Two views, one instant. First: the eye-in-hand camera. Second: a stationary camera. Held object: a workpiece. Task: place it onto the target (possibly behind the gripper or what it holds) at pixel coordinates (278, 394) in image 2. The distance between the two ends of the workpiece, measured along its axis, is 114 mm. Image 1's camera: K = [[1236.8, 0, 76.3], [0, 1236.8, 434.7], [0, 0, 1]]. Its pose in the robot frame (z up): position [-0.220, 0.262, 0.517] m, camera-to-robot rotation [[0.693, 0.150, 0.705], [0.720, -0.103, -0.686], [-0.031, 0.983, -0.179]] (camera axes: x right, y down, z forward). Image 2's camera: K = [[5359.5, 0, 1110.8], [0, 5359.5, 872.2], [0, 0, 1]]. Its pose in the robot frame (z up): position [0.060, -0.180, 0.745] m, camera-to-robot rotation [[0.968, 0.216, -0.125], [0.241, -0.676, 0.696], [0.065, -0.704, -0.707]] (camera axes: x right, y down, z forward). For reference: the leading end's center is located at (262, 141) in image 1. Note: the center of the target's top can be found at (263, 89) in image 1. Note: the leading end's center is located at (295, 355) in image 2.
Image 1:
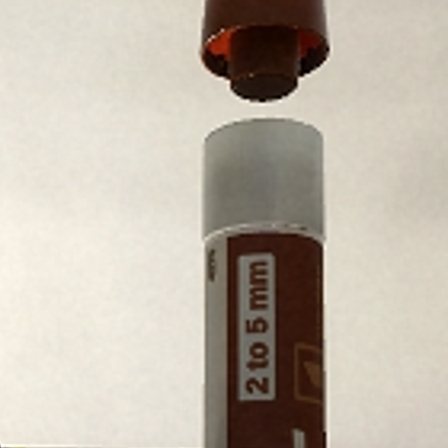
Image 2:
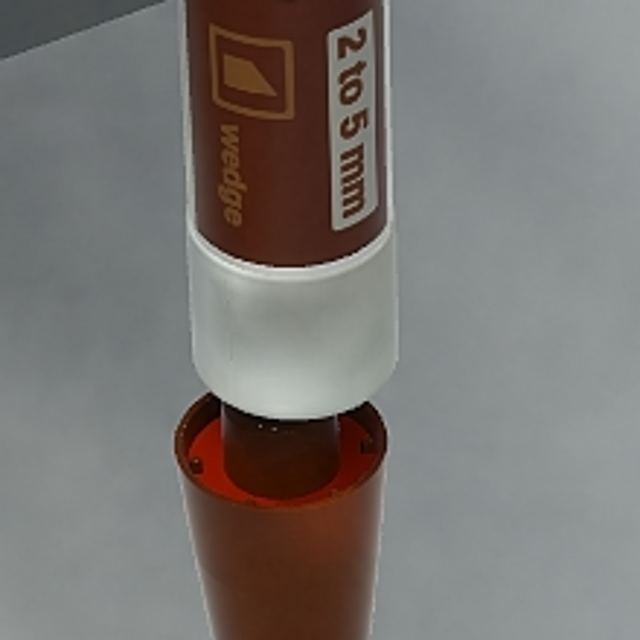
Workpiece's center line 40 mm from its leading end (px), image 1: (264, 406)
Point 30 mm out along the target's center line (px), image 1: (263, 285)
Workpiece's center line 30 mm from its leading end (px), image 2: (286, 80)
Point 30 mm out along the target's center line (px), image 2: (262, 123)
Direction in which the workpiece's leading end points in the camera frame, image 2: [-0.08, 0.70, 0.71]
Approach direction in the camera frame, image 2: [-0.07, 0.70, 0.71]
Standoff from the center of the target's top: 7 mm
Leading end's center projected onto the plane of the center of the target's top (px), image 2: (299, 414)
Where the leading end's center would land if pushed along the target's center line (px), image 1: (263, 99)

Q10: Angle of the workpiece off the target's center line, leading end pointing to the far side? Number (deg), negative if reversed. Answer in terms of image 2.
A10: 1

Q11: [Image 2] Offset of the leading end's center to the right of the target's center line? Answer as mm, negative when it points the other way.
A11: 2

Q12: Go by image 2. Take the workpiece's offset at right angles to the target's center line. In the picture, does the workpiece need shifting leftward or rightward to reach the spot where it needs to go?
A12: It needs shifting leftward.

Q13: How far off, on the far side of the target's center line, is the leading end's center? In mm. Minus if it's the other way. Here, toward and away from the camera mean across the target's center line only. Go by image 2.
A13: -3

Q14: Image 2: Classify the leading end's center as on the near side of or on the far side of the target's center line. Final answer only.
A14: Near side

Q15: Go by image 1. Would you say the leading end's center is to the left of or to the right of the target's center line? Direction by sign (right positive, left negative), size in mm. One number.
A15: 0

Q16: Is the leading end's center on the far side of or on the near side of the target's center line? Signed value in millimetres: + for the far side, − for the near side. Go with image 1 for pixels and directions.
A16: 3
